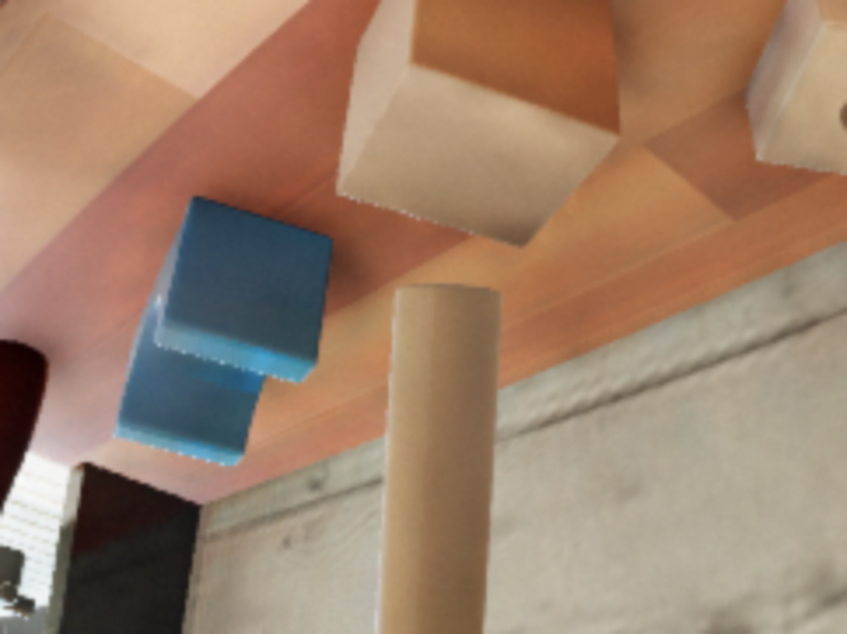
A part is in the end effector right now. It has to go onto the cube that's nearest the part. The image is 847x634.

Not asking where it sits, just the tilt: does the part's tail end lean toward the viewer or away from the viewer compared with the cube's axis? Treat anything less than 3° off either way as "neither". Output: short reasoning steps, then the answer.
If it were straight, the part would be seen about 58° from end-on
It's seen about 82° from end-on
Its tail end leans 82 - 58 = 24° away from the viewer, so its leading end points toward the viewer
Final answer: away

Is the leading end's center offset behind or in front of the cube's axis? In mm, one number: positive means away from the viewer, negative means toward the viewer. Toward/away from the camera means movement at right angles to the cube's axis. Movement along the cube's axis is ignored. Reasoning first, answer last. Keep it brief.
Leading end at (449, 291), cube at (472, 166)
Gap along the axis ≈ 6.7 mm
Pushed straight on, it lands at (451, 252)
Its miss has a component of 86.7 px away from the viewer
Scale that way ≈ 4.31 px/mm
Offset = 86.7 / 4.31 = 20.1 mm
Final answer: 20.1
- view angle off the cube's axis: 51°
